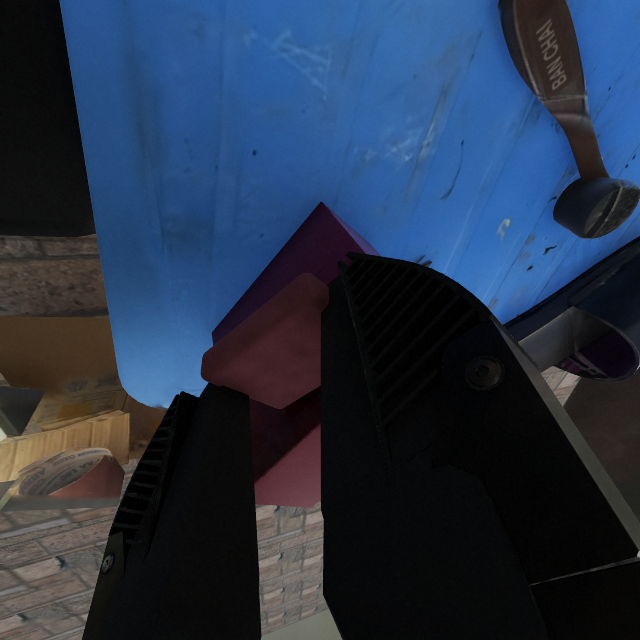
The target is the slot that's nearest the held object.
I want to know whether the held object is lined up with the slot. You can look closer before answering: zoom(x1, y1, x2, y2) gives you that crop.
zoom(220, 240, 510, 530)
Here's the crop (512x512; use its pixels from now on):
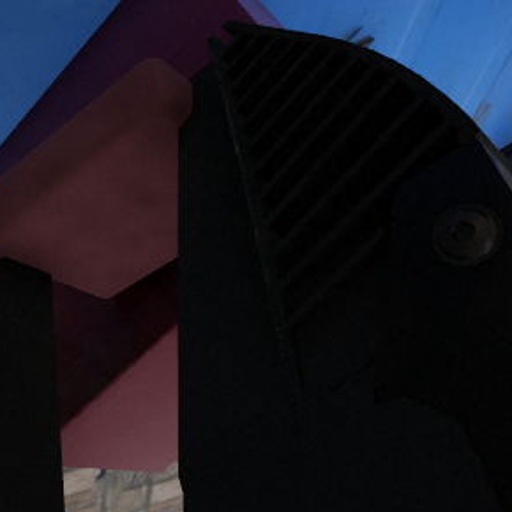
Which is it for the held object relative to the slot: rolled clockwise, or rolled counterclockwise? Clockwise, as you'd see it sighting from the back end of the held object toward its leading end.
Clockwise
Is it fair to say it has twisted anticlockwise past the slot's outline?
No
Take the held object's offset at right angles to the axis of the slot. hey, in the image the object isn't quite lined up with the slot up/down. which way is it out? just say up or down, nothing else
down
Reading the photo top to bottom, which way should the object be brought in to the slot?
Toward the top
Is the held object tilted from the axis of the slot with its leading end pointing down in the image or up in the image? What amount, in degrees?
4° down
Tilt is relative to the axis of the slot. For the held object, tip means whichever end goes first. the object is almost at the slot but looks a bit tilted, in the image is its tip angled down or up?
its tip is angled down.
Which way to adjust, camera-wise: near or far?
Far.
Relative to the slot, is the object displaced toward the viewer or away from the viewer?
Toward the viewer
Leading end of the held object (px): [189, 230]
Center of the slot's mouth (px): [191, 217]
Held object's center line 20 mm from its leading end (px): [121, 193]
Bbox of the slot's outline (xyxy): [105, 107, 299, 323]
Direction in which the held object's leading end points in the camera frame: [0.66, 0.44, 0.61]
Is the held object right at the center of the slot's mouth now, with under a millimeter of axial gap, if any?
No
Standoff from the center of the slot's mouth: 6 mm
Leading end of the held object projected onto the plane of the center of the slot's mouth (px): [208, 238]
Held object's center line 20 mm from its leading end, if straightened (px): [119, 199]
